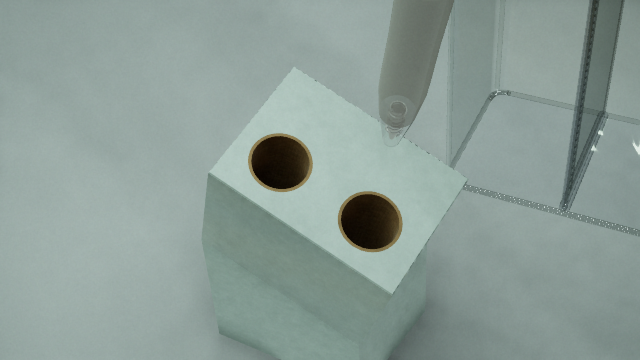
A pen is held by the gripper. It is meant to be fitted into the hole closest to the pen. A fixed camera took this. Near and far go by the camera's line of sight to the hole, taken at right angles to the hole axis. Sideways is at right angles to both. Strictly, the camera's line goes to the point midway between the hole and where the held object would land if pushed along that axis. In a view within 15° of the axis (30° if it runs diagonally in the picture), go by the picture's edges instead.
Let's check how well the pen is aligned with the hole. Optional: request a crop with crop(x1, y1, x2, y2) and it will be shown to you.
crop(220, 0, 520, 300)
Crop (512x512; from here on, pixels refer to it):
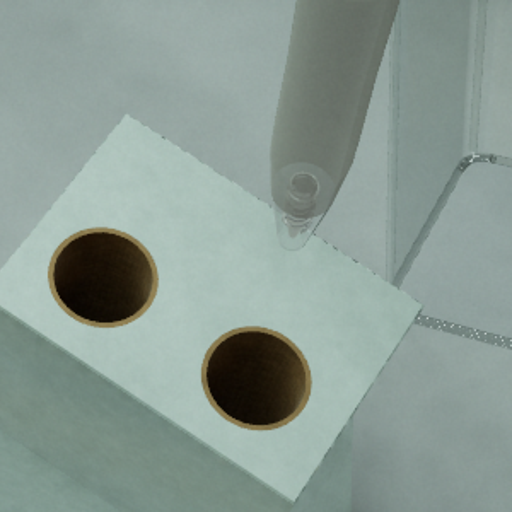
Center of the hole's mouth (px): [256, 377]
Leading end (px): [291, 240]
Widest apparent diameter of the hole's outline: 101 px
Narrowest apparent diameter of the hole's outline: 92 px
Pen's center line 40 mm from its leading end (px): [335, 53]
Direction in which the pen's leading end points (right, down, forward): [-0.05, 0.46, 0.89]
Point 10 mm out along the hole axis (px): [270, 350]
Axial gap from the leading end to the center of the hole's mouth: 29.0 mm
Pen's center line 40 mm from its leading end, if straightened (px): [369, 71]
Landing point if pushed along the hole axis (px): [249, 331]
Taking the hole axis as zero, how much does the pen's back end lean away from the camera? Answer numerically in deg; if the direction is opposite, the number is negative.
1
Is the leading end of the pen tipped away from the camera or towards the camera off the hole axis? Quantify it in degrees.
Towards, 1°
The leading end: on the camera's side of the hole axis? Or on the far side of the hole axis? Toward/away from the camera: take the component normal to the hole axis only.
Far side
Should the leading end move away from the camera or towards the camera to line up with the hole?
Towards
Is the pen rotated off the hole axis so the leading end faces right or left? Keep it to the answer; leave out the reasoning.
Right
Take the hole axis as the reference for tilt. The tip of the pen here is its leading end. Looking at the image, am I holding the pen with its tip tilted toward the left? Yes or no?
No
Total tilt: 6°
